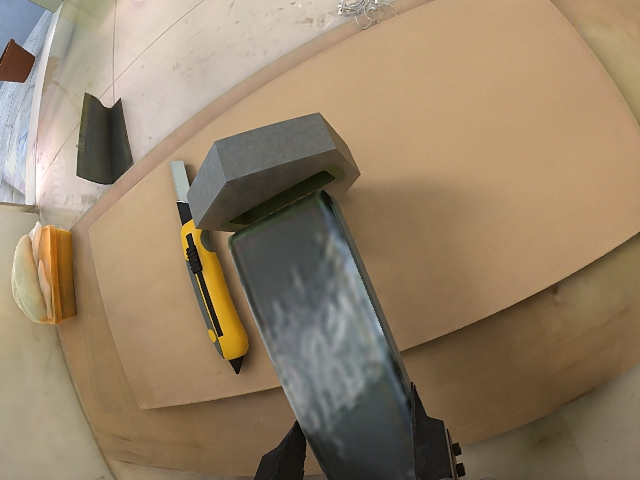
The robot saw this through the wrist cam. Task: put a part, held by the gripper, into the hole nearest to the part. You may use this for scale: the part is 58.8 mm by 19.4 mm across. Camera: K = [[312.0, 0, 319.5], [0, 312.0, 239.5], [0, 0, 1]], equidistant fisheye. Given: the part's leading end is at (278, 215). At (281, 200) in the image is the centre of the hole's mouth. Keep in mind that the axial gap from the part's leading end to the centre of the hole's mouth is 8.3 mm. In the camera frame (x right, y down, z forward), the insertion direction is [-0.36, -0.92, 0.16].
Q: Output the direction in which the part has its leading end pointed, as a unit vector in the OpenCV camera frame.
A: [-0.37, -0.92, 0.16]
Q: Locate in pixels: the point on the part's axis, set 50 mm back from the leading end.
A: (314, 308)
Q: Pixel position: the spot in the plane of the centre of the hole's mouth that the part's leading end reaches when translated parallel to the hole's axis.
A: (272, 200)
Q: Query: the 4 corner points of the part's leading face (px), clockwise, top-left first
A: (225, 237), (322, 186), (332, 193), (243, 238)
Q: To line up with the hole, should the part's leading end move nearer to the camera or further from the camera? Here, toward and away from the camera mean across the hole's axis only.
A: Further
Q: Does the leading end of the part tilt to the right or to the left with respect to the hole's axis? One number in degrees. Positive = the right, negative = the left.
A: 0
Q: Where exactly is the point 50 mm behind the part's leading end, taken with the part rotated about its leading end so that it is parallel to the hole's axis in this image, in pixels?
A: (314, 309)
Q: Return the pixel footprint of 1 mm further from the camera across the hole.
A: 0.6
